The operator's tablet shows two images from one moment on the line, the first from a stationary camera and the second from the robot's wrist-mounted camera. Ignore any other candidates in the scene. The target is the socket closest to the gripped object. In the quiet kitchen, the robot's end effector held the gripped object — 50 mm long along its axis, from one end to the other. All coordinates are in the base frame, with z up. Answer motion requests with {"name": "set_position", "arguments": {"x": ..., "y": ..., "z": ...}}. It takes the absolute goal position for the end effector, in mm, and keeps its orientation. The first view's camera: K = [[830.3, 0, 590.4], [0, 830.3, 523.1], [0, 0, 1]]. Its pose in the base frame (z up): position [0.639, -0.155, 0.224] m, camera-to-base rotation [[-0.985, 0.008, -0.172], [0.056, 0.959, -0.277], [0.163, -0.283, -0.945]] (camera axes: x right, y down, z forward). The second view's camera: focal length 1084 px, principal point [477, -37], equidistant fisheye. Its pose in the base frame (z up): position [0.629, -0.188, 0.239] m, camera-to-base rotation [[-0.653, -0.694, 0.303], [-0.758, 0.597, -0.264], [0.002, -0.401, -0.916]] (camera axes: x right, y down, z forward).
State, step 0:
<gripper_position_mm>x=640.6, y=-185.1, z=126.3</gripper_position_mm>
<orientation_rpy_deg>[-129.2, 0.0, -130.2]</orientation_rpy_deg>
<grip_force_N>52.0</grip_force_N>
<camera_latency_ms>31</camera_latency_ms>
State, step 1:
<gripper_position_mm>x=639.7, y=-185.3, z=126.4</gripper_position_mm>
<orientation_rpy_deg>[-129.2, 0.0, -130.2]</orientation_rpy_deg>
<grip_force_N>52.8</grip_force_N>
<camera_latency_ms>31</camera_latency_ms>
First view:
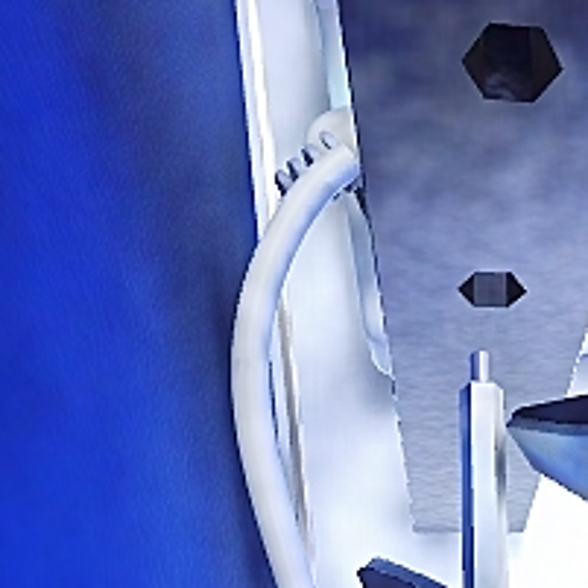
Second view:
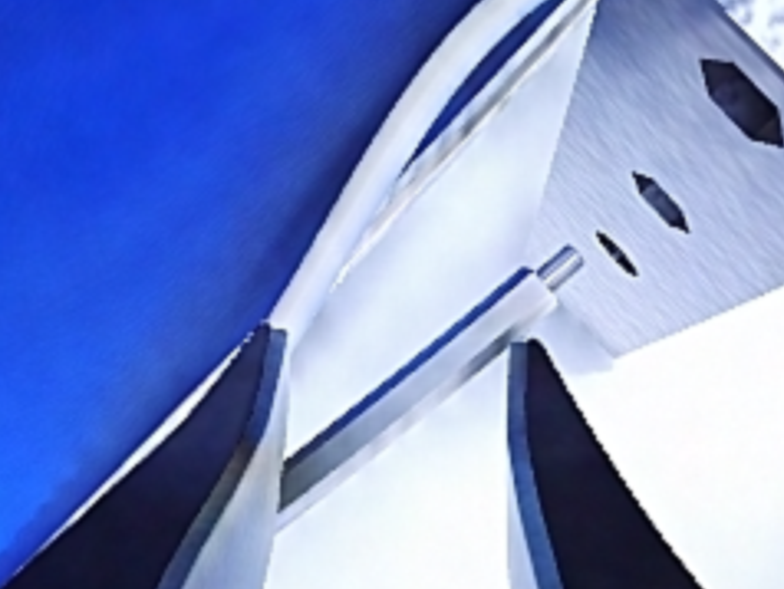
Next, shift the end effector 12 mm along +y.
{"name": "set_position", "arguments": {"x": 639.7, "y": -173.3, "z": 126.4}}
